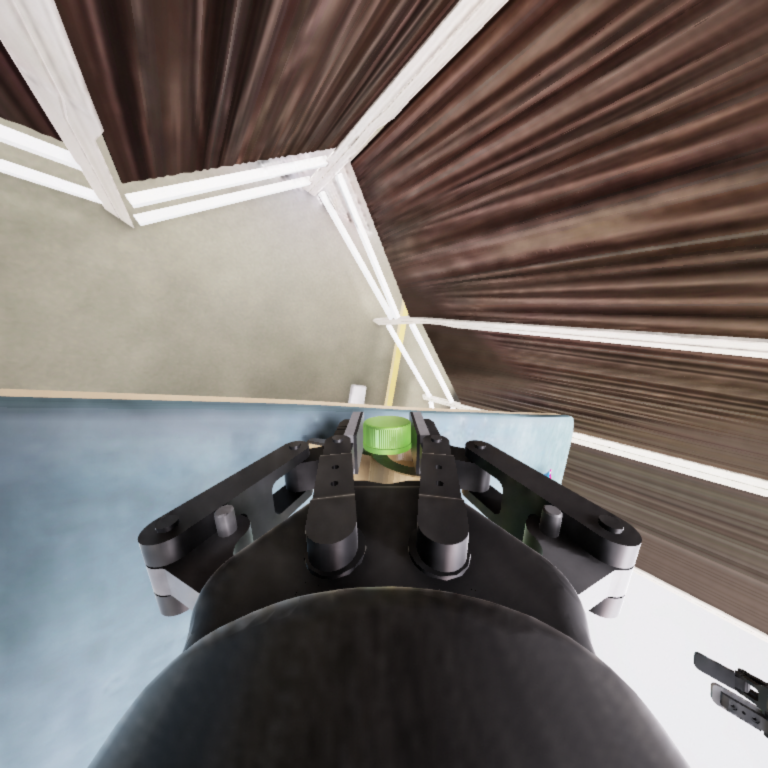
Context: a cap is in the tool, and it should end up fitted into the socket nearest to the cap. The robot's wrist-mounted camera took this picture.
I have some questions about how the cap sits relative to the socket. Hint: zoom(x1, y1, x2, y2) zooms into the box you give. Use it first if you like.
zoom(310, 360, 500, 550)
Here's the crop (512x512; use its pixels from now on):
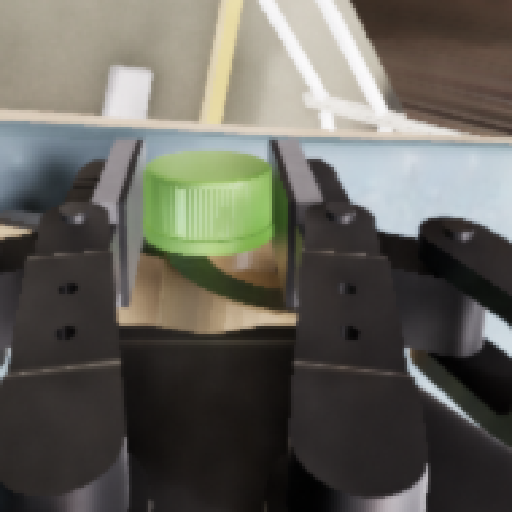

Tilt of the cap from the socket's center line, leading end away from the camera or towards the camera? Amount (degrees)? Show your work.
If it were straight, the cap would be seen about 70° from end-on
It's seen about 70° from end-on
Its tail end leans 70 - 70 = 0°
Answer: 0°

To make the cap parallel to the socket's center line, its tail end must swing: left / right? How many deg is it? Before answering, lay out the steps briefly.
Leading end at (208, 230)
10 mm back along its center line: (208, 188)
If it were straight, that would be at (213, 189)
The difference has a component of 5.5 px left
At about 4.33 px/mm, that's 5.5 / 4.33 = 1.3 mm
Its tail end leans asin(1.3 / 10) = 7° that way, so its leading end points right
Answer: 7° right
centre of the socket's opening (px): (273, 260)
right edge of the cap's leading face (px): (273, 232)
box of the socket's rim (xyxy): [207, 234, 340, 290]
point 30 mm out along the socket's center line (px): (290, 134)
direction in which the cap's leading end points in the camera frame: [0.01, 0.99, 0.11]
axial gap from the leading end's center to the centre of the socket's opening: 5.1 mm
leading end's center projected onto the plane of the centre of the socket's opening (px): (205, 251)
